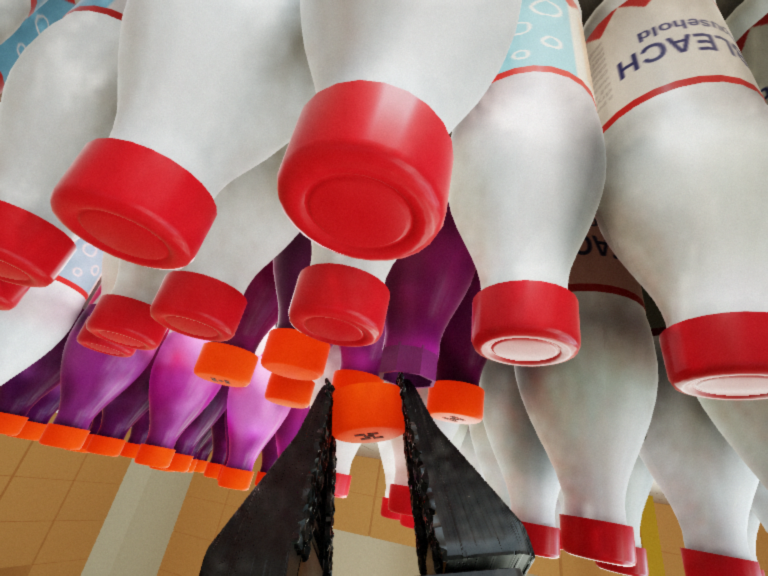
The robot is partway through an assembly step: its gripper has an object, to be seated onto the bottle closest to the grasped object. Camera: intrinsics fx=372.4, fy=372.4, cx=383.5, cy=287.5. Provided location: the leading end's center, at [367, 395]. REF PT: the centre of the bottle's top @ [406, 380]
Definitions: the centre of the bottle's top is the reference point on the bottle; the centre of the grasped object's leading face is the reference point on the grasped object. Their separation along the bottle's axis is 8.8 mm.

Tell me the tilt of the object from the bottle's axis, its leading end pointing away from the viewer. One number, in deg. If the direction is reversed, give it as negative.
6.1
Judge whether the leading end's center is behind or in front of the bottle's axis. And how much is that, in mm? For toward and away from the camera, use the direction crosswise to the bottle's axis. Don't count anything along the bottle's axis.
behind, 0.5 mm
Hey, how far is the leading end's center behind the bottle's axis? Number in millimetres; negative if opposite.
0.5
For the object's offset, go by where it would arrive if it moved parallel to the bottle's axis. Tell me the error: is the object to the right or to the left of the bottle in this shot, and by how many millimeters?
To the left, 15.2 millimeters
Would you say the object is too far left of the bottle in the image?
Yes
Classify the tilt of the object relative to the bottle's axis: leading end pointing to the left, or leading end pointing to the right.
left
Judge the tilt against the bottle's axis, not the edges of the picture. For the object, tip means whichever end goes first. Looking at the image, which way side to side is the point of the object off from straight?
Left
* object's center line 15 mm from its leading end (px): [369, 433]
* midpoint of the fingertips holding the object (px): [367, 387]
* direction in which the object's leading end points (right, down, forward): [-0.07, -0.83, 0.56]
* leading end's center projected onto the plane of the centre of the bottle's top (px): [371, 374]
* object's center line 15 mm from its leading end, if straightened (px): [360, 433]
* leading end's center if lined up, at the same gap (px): [403, 401]
